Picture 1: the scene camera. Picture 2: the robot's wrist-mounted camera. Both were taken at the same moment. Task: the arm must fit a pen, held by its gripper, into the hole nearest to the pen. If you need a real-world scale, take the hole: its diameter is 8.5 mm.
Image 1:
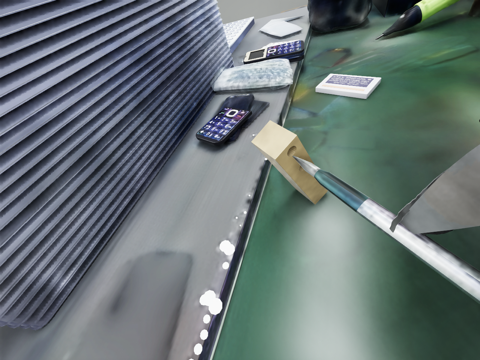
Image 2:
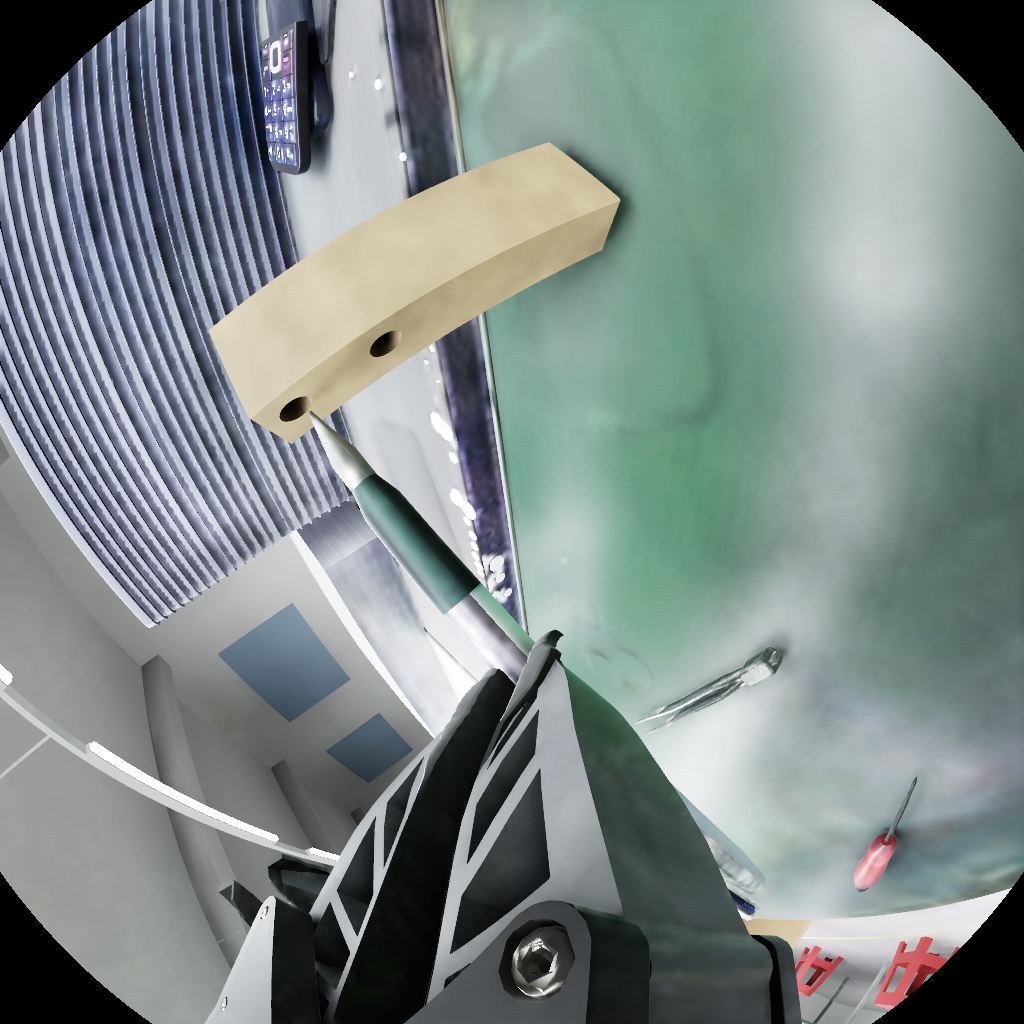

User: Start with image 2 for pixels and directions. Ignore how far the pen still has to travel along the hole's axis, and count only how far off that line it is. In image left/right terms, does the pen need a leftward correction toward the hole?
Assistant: Yes

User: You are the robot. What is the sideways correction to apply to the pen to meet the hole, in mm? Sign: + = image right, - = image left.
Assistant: -2.5 mm

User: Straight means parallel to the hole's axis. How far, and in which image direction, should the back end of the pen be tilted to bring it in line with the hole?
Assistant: 5° to the left

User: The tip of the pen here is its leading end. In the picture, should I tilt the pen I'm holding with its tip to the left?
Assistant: No

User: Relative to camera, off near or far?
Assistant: Far
